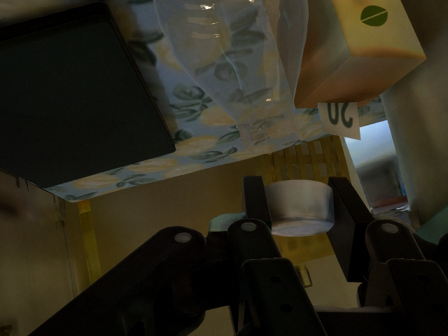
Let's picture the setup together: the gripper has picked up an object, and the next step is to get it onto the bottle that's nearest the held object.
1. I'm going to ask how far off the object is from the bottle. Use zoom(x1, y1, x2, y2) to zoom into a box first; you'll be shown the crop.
zoom(210, 100, 370, 260)
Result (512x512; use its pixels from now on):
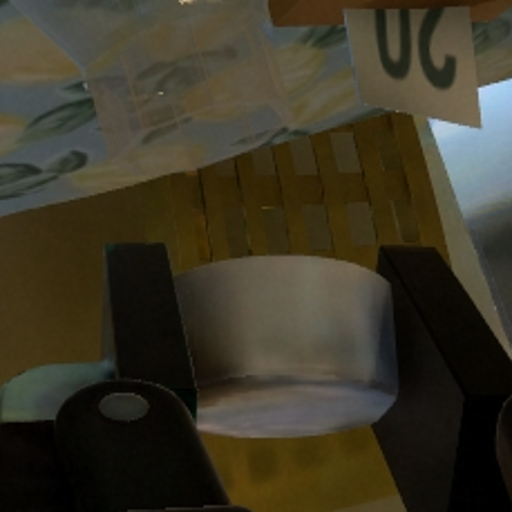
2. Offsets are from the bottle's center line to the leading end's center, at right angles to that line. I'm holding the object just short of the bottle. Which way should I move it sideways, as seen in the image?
Left.
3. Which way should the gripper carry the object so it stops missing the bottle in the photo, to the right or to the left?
It should carry it to the left.
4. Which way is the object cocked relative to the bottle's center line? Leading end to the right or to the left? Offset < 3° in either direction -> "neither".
right
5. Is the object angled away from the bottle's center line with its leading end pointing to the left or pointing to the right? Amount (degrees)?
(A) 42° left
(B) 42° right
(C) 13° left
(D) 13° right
D
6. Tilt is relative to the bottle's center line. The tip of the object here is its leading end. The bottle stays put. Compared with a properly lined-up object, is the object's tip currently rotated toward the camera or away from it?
The tip is rotated 8° away from the camera.
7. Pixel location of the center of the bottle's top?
(202, 139)
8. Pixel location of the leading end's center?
(270, 294)
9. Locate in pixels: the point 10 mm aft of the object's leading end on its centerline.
(275, 376)
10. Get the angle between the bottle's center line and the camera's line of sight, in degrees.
72
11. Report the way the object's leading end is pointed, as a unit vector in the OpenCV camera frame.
[0.01, -0.93, 0.38]
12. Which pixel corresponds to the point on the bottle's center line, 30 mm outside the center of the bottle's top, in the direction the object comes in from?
(273, 378)
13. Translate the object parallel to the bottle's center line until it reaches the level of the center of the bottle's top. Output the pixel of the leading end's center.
(222, 134)
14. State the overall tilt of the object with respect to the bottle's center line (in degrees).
15
